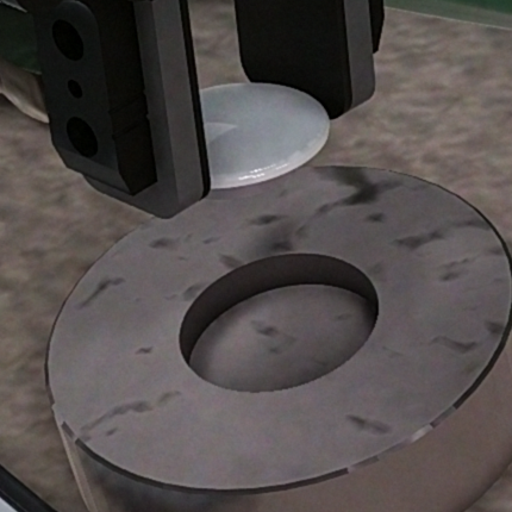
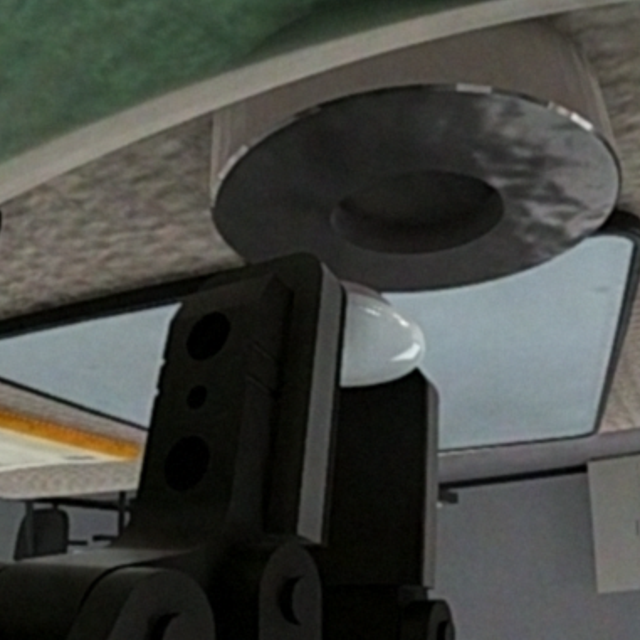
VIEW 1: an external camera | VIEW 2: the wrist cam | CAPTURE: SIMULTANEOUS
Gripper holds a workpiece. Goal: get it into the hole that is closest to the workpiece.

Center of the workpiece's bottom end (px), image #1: (235, 167)
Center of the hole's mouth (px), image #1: (278, 321)
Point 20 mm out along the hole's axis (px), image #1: (249, 220)
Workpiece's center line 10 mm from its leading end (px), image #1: (226, 108)
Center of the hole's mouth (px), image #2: (418, 216)
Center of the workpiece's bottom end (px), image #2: (334, 311)
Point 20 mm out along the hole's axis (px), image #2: (428, 324)
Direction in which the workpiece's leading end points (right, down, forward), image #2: [0.12, -0.91, 0.39]
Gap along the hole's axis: 18.0 mm
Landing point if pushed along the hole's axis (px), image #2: (330, 212)
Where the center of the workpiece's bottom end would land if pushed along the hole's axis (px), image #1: (261, 257)
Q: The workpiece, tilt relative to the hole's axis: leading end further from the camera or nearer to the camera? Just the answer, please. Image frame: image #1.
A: Nearer
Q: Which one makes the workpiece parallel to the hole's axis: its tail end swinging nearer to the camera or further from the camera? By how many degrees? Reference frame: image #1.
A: Nearer, 10 deg
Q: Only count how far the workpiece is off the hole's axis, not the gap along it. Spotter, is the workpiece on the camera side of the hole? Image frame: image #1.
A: No
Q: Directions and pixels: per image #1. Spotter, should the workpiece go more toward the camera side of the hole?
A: Yes
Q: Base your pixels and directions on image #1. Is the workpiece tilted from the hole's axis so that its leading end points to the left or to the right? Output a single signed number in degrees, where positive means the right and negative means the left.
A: -7
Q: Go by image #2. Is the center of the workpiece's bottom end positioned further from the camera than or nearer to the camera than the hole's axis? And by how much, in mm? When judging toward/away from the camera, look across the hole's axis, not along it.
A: Nearer, 3.6 mm
